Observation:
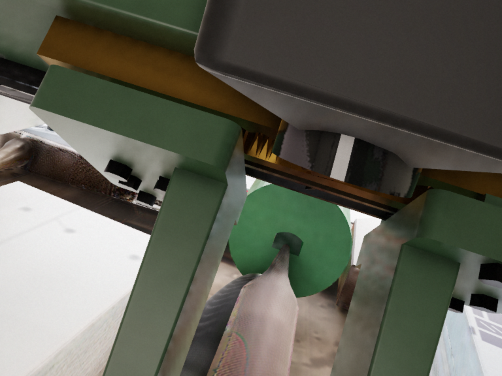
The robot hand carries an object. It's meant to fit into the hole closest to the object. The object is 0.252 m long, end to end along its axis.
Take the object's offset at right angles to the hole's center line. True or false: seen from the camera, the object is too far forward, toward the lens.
False
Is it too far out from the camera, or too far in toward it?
Too far out from the camera, 1.6 mm.
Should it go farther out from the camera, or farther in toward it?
Farther in toward the camera, 1.6 mm.
